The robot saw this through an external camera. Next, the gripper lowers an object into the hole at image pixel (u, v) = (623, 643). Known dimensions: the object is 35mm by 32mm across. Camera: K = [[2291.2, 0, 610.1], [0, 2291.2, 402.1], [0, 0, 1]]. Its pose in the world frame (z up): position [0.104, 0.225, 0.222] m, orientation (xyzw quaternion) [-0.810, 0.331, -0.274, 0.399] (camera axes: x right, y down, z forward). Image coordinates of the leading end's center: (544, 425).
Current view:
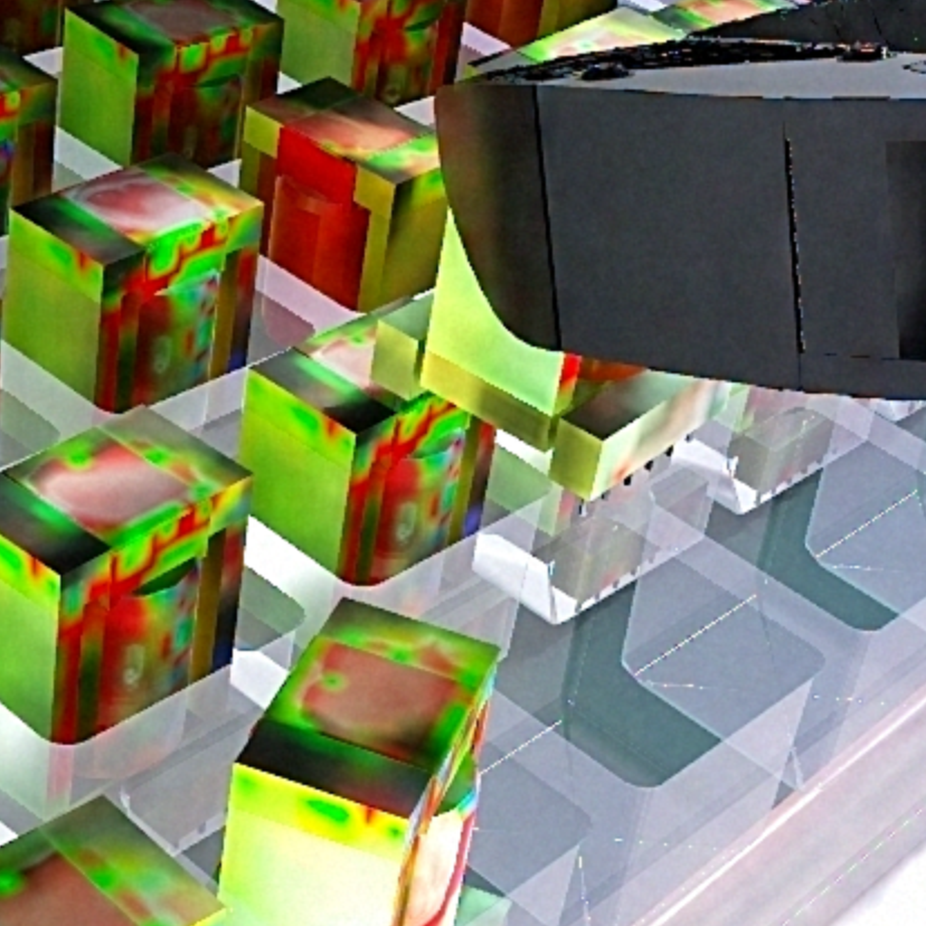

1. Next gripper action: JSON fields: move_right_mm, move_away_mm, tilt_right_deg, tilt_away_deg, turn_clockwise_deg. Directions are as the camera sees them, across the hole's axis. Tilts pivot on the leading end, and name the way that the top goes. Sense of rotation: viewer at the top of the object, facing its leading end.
{"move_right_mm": 16.2, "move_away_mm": -15.0, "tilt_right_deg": 0, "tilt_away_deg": 0, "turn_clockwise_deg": 5}

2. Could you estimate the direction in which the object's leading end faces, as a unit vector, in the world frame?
[0.00, 0.00, -1.00]

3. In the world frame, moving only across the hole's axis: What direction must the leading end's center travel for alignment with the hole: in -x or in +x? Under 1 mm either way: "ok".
-x

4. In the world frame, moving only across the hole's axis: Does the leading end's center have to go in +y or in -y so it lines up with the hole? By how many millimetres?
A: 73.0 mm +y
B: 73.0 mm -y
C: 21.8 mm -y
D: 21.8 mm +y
C

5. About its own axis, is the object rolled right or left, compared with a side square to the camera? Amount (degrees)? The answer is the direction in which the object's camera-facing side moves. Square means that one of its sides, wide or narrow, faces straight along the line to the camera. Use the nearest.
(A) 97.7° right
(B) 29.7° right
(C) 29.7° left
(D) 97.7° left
C

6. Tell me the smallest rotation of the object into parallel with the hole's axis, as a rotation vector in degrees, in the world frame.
[0, 0, 0]
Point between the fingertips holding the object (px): (550, 110)
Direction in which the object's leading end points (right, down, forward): [-0.18, 0.83, 0.53]
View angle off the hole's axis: 52.1°
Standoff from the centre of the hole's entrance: 20.7 mm
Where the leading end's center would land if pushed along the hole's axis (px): (519, 550)
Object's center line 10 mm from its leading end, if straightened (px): (556, 361)
